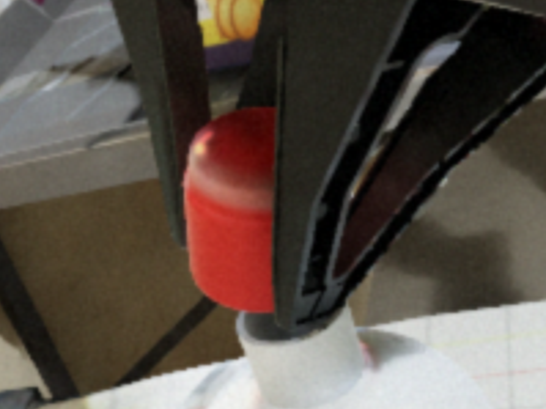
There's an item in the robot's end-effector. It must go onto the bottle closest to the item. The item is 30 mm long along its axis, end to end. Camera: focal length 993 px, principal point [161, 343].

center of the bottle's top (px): [289, 311]
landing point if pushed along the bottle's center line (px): [273, 301]

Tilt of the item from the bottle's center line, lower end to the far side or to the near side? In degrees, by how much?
15° to the far side
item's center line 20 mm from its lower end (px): [260, 186]

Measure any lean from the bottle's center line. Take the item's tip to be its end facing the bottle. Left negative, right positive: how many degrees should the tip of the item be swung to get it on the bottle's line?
13°

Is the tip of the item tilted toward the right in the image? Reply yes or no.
no
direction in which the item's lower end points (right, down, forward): [0.08, 0.67, 0.74]
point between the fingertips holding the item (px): [252, 272]
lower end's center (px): [261, 265]
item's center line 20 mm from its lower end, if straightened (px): [230, 178]

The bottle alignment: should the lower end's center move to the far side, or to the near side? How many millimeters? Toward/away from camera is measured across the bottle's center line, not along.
5.4 mm to the near side

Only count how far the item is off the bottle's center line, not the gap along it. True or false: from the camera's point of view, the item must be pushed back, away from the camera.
False
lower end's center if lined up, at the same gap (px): [277, 275]
